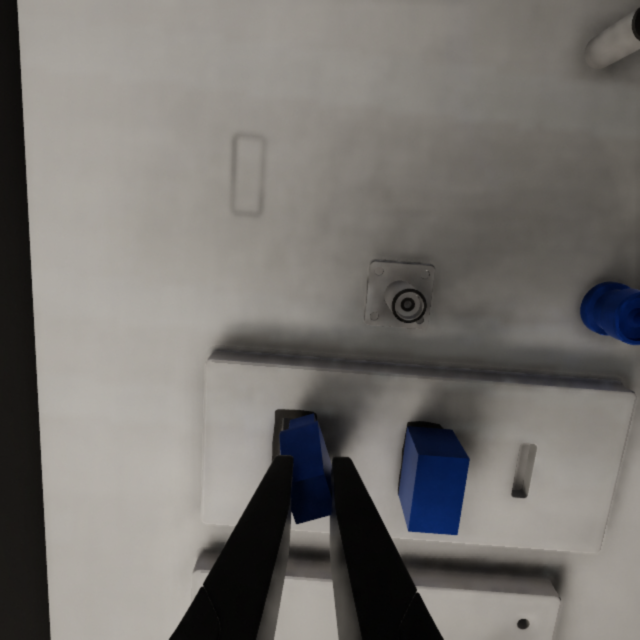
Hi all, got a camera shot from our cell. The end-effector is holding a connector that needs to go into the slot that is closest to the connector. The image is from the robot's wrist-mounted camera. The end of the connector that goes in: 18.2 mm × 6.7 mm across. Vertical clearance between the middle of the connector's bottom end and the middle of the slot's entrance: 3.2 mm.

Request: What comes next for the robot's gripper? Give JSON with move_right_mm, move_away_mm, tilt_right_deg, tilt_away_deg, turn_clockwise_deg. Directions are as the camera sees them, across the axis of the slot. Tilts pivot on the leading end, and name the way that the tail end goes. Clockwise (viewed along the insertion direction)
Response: {"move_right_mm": -5.0, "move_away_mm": 3.3, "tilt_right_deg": 0, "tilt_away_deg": 3, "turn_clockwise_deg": 21}

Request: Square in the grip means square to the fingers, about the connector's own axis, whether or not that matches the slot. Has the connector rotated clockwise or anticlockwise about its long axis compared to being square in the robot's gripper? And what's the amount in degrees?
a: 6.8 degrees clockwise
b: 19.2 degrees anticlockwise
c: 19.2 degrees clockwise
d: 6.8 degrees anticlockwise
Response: b

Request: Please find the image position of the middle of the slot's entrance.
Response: (293, 451)

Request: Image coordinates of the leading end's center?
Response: (311, 447)

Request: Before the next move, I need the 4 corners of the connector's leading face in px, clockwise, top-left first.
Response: (289, 420), (314, 413), (333, 474), (309, 480)

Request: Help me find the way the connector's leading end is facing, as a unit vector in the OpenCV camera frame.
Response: [0.00, -0.17, 0.99]

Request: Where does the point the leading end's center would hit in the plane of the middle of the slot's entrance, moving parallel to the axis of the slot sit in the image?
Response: (312, 441)

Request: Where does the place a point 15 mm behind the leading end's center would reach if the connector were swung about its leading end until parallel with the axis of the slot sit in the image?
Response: (310, 477)
